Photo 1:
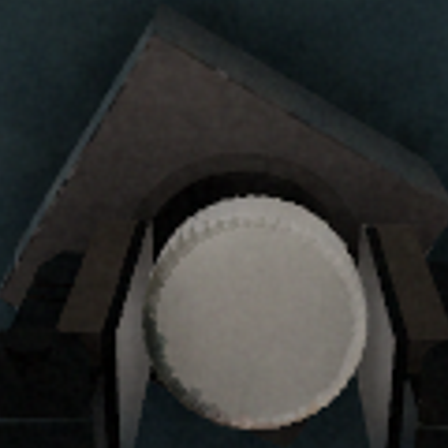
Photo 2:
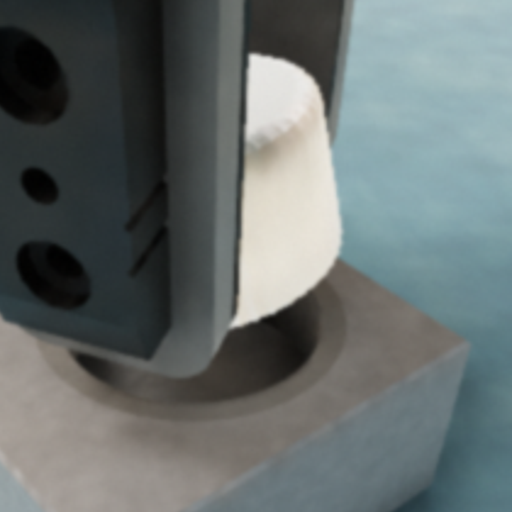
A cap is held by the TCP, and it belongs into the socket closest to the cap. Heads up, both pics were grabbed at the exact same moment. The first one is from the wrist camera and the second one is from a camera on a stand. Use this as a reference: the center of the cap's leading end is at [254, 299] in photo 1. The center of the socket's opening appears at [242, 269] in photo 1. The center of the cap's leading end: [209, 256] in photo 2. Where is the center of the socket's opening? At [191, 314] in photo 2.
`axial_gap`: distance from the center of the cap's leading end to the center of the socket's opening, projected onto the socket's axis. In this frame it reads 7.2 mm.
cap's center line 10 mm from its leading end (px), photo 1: [254, 313]
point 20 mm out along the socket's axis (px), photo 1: [246, 328]
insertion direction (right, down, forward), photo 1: [-0.07, -0.19, 0.98]
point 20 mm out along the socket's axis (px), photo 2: [191, 153]
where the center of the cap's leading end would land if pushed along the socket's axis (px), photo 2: [208, 309]
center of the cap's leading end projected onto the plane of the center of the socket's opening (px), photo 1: [253, 279]
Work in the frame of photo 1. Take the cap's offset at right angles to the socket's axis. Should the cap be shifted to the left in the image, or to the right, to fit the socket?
It should be shifted to the left.
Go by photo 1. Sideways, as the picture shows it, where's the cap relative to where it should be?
Too far right
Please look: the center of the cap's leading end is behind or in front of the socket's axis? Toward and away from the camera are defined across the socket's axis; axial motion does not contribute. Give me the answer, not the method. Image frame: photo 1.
behind
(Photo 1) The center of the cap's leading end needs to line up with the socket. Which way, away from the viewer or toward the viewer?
toward
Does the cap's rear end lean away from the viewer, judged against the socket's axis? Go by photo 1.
no
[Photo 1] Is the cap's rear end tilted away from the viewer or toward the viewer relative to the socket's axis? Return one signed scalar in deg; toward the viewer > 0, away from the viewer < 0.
13
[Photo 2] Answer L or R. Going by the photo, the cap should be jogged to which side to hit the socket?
L
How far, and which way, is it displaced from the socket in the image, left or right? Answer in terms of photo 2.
2.0 mm right
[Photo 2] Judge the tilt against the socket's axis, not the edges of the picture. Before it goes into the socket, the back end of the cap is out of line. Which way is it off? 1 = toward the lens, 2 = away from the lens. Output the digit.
2
